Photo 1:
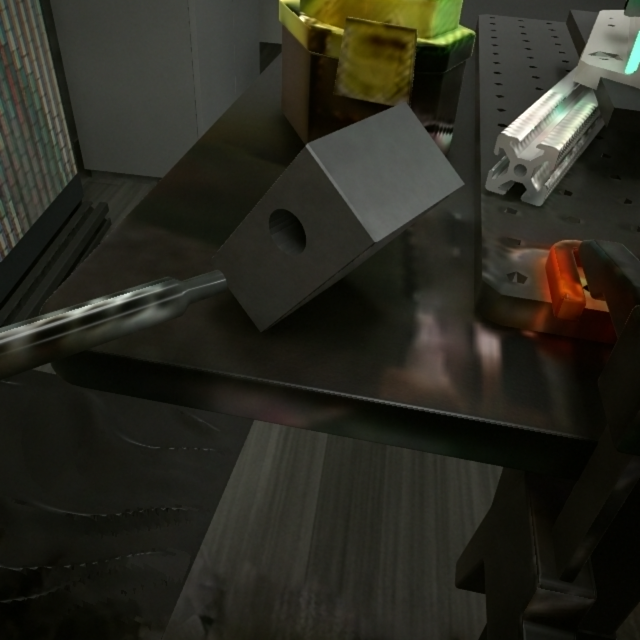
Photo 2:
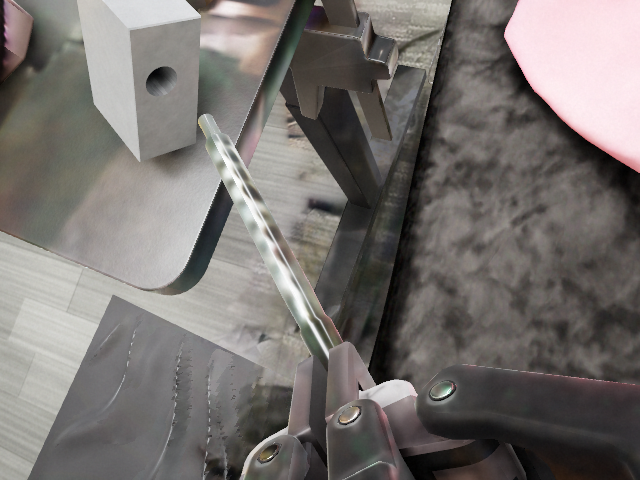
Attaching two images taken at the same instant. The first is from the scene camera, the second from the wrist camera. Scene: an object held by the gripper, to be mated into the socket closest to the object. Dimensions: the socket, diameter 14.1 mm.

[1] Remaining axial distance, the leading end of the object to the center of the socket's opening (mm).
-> 28.4 mm

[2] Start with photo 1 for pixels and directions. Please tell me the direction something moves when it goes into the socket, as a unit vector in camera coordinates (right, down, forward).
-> [0.63, -0.46, 0.63]

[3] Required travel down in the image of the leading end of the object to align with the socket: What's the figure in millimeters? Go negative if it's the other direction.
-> -2.6

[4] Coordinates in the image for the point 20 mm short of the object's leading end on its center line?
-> (147, 305)

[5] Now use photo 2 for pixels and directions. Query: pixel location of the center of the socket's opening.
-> (161, 81)

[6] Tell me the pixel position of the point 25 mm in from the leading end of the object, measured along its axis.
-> (229, 165)

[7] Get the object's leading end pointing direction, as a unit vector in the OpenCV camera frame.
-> [-0.46, -0.79, 0.39]

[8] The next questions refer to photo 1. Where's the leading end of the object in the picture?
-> (220, 281)

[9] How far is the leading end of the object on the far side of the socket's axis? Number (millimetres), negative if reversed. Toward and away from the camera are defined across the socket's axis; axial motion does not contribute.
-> -1.4

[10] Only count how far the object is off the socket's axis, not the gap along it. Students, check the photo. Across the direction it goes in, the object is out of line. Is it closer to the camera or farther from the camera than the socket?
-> Closer

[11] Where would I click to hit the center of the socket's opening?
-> (287, 232)

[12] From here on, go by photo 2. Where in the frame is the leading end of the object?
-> (205, 119)

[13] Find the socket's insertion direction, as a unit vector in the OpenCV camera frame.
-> [-0.63, -0.69, 0.34]

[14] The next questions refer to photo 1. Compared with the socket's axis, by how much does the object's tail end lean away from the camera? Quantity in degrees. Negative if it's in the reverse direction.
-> 6

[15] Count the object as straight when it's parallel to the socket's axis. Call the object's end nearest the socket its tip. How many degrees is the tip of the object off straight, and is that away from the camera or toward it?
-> 6°, toward the camera

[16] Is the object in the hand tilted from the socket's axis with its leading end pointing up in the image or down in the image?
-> down

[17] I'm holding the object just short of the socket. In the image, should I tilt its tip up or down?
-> Up

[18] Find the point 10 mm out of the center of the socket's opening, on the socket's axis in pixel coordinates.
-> (262, 246)

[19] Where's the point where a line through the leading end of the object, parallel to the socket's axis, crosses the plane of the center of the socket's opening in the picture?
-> (294, 239)

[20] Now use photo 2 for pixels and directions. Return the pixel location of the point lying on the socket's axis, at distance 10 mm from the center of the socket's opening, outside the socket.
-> (174, 95)

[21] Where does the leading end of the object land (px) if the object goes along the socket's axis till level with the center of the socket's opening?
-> (167, 78)
